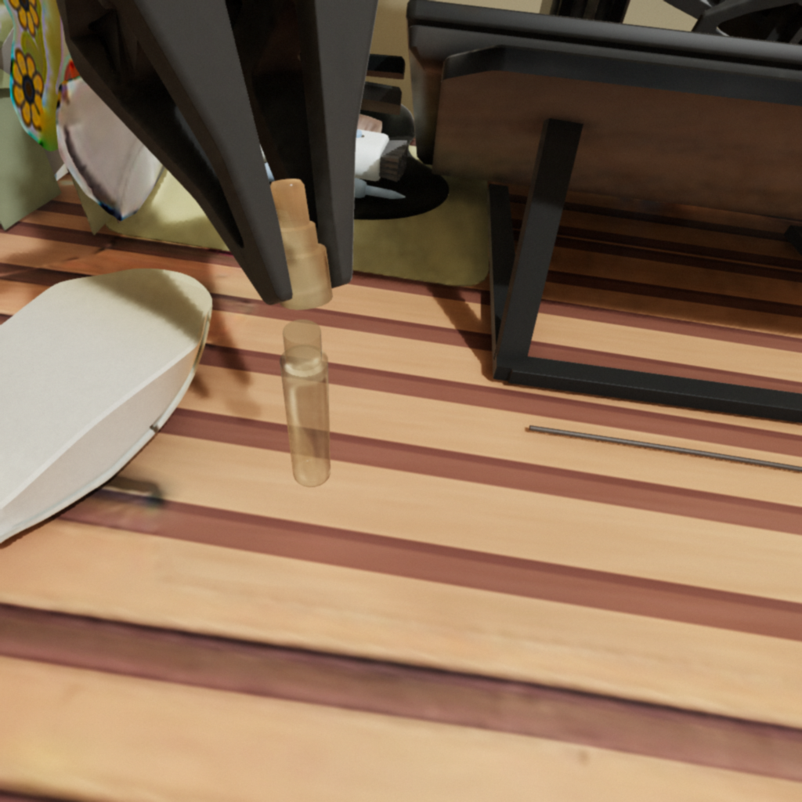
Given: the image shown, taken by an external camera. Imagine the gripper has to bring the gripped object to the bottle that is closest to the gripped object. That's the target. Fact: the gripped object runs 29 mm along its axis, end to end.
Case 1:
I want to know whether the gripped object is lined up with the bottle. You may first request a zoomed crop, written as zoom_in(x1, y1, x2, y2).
zoom_in(170, 160, 400, 390)
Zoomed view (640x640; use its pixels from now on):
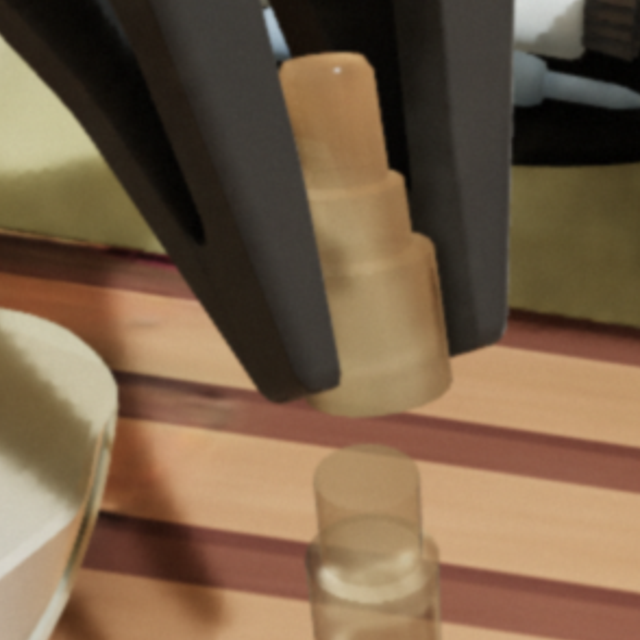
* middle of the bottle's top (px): (367, 476)
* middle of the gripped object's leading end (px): (379, 387)
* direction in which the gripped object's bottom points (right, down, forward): [0.05, 0.83, 0.55]
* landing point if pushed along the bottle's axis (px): (383, 471)
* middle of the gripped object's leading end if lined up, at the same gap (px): (361, 393)
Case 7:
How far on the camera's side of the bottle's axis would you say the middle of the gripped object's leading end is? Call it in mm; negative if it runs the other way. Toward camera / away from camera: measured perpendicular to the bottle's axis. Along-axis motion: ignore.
-0.8
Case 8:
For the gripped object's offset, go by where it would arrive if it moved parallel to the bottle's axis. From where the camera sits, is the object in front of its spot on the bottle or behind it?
behind
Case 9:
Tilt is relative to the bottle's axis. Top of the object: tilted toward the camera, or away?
Away
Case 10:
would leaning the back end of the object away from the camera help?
no
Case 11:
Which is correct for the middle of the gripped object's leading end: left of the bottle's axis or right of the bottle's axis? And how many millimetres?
1.6 mm right
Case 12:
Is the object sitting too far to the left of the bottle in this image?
No
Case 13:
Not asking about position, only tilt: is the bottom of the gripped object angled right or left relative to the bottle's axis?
right
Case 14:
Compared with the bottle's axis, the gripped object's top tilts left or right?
left
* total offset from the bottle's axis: 1.8 mm
